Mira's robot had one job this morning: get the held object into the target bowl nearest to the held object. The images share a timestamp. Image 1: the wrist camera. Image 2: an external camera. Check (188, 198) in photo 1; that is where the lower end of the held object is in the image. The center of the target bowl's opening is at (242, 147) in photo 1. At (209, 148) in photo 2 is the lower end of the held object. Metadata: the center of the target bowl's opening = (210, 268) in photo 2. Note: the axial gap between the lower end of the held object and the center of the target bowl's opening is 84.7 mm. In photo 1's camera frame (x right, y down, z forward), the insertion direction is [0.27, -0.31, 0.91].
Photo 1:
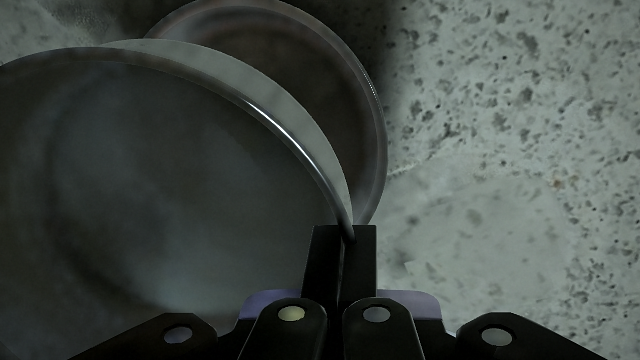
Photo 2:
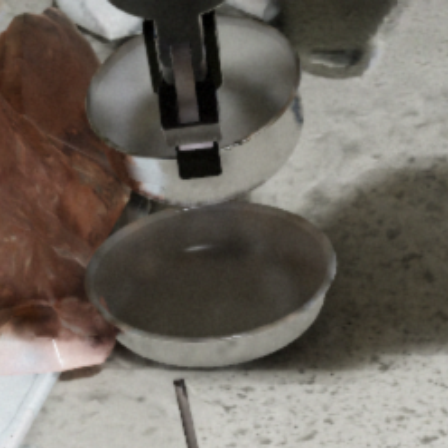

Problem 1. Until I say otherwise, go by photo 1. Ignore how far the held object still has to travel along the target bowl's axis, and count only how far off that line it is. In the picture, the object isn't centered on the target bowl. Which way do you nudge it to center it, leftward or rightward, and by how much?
Leftward, 18 mm

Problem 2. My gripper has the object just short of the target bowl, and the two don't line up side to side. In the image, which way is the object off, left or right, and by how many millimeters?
Right, 18 mm
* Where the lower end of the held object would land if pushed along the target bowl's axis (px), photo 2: (223, 285)
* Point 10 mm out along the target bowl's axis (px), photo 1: (233, 153)

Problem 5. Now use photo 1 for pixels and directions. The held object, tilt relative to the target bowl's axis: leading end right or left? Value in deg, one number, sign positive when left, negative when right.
8.6

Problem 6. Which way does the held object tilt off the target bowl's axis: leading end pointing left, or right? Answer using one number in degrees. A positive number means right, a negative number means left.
-8.6
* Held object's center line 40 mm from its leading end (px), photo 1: (136, 272)
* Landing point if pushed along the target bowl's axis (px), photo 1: (279, 134)
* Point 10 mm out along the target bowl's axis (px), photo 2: (208, 252)

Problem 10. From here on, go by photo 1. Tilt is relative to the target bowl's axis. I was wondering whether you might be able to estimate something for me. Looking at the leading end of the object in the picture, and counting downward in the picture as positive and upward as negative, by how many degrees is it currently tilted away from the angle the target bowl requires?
-6.6°

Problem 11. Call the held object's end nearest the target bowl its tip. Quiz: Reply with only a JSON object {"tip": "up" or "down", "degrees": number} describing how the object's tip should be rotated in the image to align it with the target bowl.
{"tip": "down", "degrees": 6.6}

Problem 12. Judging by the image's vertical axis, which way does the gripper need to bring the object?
Down

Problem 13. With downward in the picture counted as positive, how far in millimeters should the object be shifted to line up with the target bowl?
+7 mm
